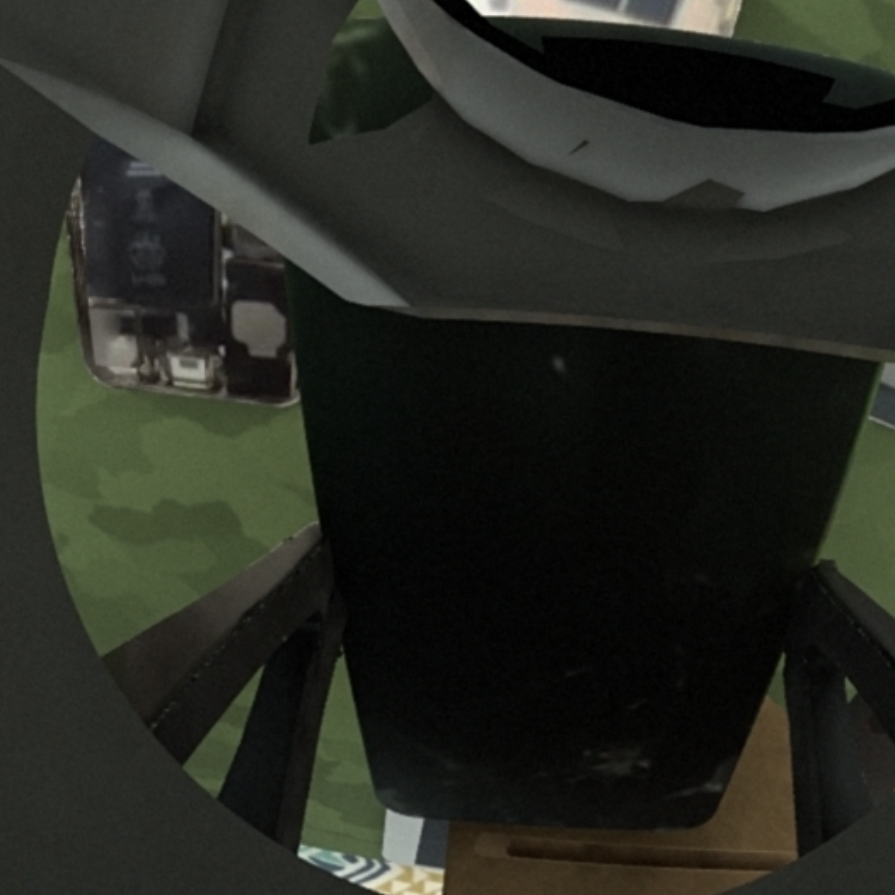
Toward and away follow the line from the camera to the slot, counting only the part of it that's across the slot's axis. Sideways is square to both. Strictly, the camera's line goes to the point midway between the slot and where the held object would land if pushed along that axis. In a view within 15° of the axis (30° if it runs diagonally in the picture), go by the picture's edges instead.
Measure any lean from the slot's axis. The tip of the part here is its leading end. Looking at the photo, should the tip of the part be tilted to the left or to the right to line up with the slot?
To the left.
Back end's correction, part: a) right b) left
a
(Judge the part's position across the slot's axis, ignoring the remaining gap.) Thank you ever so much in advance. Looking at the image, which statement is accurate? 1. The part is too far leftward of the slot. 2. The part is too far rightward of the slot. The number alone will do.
1
